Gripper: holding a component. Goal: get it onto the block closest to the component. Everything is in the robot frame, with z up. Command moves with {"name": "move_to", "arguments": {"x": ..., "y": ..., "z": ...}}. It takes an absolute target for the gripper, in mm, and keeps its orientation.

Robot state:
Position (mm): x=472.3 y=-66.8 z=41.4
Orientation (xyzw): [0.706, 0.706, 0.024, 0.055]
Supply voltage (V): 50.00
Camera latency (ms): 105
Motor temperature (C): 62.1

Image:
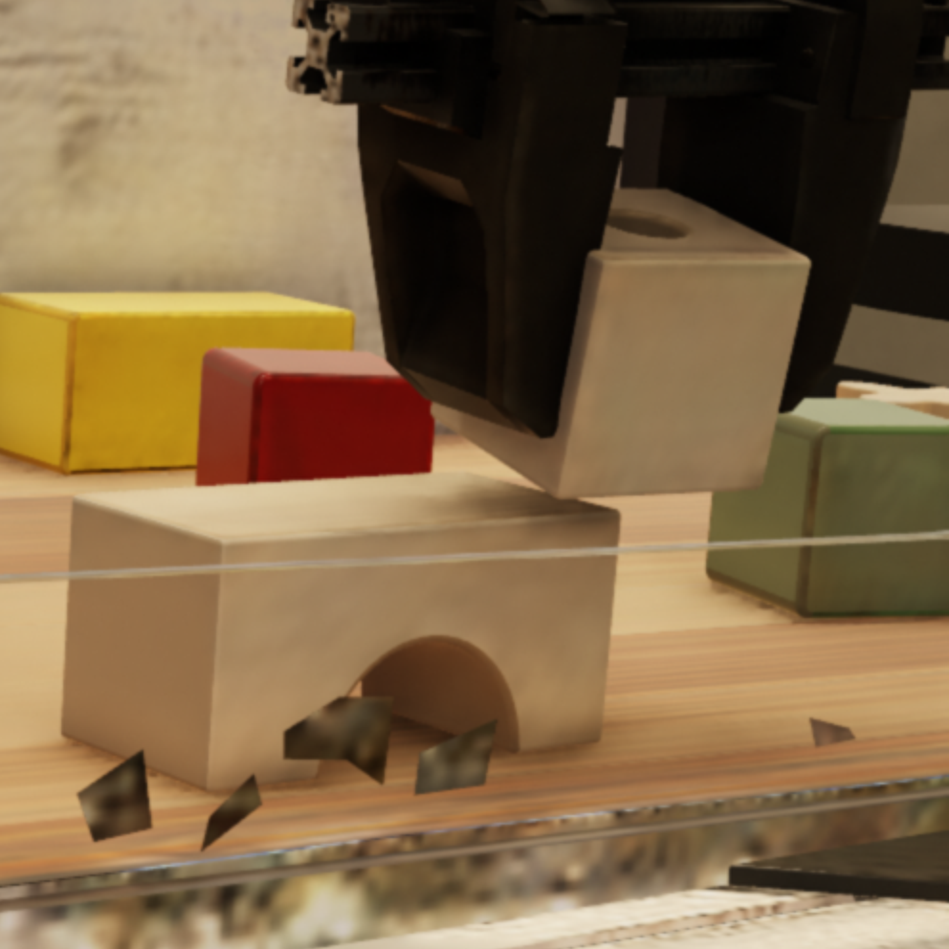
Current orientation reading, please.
[0.706, 0.706, 0.024, 0.055]
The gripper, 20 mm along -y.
{"name": "move_to", "arguments": {"x": 472.3, "y": -86.8, "z": 41.4}}
